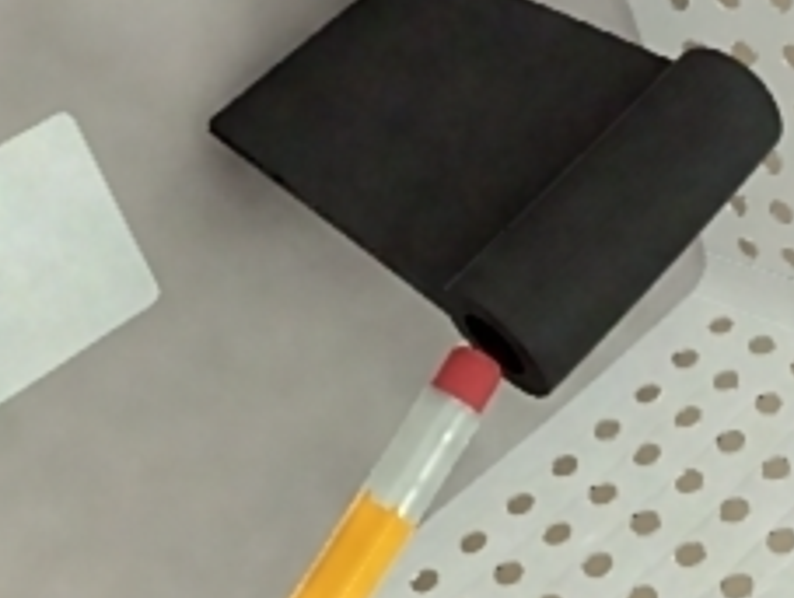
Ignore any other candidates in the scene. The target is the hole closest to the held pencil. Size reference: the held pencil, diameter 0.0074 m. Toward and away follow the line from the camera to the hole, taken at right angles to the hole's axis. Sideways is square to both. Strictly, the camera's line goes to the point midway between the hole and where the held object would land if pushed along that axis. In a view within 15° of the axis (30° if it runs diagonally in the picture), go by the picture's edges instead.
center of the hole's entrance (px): (493, 344)
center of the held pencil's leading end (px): (481, 356)
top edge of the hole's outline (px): (464, 315)
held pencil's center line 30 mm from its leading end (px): (337, 585)
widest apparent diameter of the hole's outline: 82 px
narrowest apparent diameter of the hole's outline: 22 px
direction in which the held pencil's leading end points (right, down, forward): [0.54, -0.82, 0.21]
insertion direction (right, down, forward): [0.73, -0.64, 0.21]
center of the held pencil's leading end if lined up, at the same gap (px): (474, 363)
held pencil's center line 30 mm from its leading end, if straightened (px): (283, 542)
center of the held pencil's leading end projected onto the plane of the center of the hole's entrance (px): (501, 336)

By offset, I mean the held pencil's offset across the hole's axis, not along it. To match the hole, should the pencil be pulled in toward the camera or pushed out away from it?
Pushed out

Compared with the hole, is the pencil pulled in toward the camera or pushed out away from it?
Pulled in

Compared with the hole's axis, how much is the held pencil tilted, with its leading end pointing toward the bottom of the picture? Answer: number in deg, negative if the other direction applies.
-15

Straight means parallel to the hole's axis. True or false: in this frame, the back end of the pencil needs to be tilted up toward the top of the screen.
True
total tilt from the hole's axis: 15 degrees
